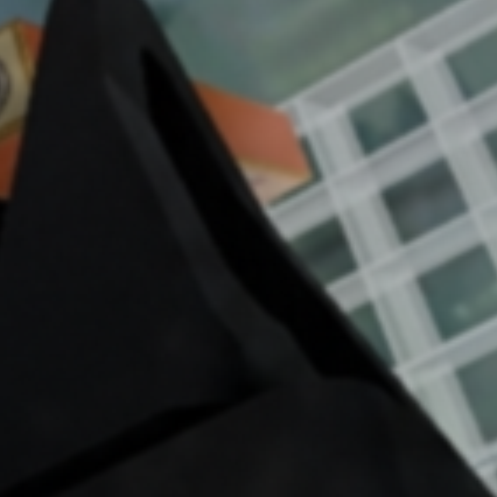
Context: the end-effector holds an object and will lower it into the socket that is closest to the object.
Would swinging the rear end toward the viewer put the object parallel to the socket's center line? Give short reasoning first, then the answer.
If it were straight, the object would be seen about 28° from end-on
It's seen about 23° from end-on
Its rear end leans 28 - 23 = 5° toward the viewer, so its leading end points away from the viewer
=> no
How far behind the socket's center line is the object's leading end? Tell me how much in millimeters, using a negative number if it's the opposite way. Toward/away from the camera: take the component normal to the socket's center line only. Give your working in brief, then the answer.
Leading end at (253, 169), socket at (260, 167)
Gap along the axis ≈ 1.5 mm
Pushed straight in, it lands at (258, 169)
Its miss has a component of 2.1 px away from the viewer
Scale that way ≈ 5.56 px/mm
Offset = 2.1 / 5.56 = 0.4 mm
=> 0.4
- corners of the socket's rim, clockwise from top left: (201, 156), (292, 103), (323, 179), (228, 233)
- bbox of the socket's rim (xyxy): [201, 103, 323, 233]
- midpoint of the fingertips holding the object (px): (39, 12)
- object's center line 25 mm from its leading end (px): (187, 153)
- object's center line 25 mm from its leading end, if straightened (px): (173, 152)
